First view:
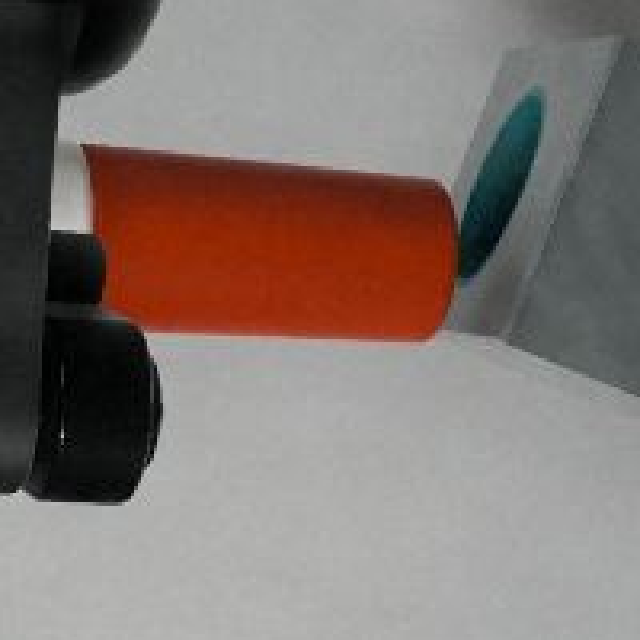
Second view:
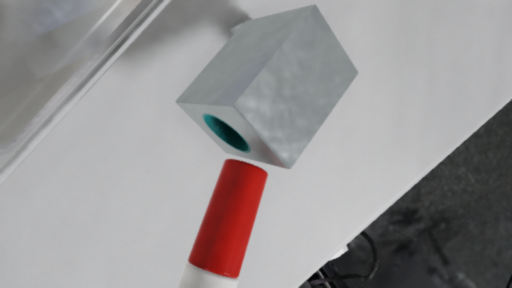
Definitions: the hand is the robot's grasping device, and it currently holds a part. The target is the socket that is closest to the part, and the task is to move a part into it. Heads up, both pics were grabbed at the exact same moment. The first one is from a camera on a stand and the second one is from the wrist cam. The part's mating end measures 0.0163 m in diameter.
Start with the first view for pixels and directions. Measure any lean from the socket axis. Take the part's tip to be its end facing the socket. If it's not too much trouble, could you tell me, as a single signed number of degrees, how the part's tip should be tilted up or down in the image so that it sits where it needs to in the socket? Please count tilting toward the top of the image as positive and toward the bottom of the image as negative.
-17°
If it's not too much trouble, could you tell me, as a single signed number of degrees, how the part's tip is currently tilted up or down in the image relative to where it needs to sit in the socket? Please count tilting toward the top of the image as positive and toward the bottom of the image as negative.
+17°
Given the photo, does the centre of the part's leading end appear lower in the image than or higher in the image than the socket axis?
lower
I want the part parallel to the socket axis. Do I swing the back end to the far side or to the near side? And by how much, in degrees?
8° to the far side
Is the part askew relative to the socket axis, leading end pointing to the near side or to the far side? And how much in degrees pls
8° to the far side
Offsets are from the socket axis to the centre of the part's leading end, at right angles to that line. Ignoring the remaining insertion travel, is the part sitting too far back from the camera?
No.
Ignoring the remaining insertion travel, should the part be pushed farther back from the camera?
Yes.
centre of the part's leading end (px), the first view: [431, 261]
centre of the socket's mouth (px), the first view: [498, 187]
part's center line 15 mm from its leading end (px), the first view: [277, 250]
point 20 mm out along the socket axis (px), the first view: [305, 109]
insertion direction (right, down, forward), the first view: [0.92, 0.36, 0.16]
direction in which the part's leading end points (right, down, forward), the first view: [0.96, 0.06, 0.28]
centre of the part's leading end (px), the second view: [246, 166]
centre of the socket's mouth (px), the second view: [226, 133]
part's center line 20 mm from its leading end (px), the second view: [227, 224]
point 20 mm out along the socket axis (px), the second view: [190, 179]
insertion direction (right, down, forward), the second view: [0.58, -0.76, 0.30]
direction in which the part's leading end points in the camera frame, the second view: [0.30, -0.92, 0.23]
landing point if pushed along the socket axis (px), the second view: [255, 154]
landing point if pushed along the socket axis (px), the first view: [483, 282]
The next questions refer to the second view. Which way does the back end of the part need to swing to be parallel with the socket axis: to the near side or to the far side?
near side
